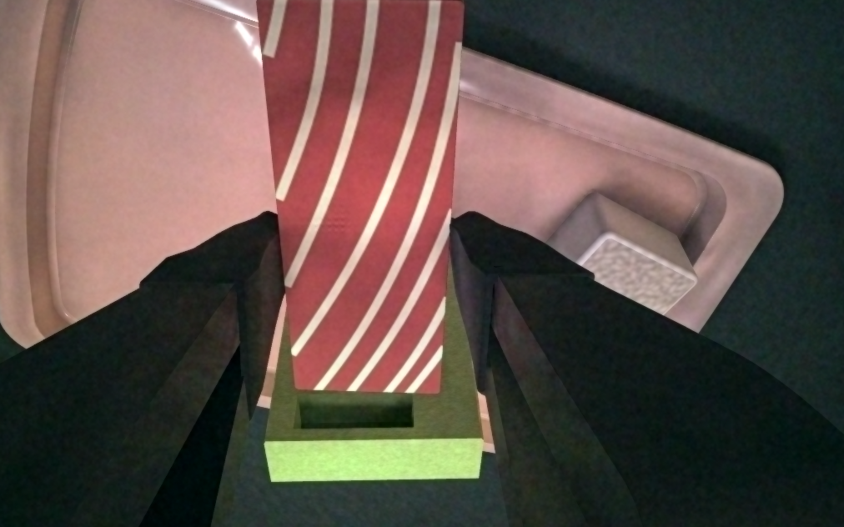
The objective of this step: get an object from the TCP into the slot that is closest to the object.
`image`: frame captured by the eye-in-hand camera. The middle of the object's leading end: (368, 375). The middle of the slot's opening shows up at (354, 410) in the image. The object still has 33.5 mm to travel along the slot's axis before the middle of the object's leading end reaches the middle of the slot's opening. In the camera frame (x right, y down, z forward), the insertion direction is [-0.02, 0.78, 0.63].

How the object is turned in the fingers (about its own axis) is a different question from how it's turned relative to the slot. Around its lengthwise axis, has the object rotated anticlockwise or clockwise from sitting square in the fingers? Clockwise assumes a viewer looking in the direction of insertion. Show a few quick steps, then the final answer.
Across its leading end, its midline runs from (298, 374) to (439, 376)
Square in the fingers, that would run from (298, 376) to (439, 375)
So it's rolled about 2° clockwise
=> clockwise
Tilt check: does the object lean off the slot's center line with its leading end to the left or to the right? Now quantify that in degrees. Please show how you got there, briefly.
Leading end at (368, 375)
50 mm back along its center line: (365, 141)
If it were straight, that would be at (361, 150)
The difference has a component of 4.5 px to the right
At about 6.62 px/mm, that's 4.5 / 6.62 = 0.7 mm
Its tail end leans asin(0.7 / 50) = 1° that way, so its leading end points to the left
=> 1° left
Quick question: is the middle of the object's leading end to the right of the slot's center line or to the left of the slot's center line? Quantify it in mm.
3.4 mm right
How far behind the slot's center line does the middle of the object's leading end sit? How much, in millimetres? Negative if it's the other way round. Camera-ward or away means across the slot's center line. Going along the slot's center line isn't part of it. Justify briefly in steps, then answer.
Leading end at (368, 375), slot at (354, 410)
Gap along the axis ≈ 33.5 mm
Pushed straight in, it lands at (372, 476)
Its miss has a component of 66.8 px toward the viewer
Scale that way ≈ 3.53 px/mm
Offset = 66.8 / 3.53 = 18.9 mm
=> -18.9
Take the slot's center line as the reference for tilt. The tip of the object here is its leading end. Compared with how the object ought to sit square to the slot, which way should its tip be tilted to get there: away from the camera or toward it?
Away from the camera
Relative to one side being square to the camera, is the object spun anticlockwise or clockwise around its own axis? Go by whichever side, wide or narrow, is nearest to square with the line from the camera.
clockwise
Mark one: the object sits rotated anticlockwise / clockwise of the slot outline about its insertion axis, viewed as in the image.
clockwise
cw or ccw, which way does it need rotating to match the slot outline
ccw
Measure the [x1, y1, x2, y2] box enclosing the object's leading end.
[295, 358, 440, 394]
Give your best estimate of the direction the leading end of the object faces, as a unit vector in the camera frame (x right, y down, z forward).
[-0.03, 0.81, 0.58]
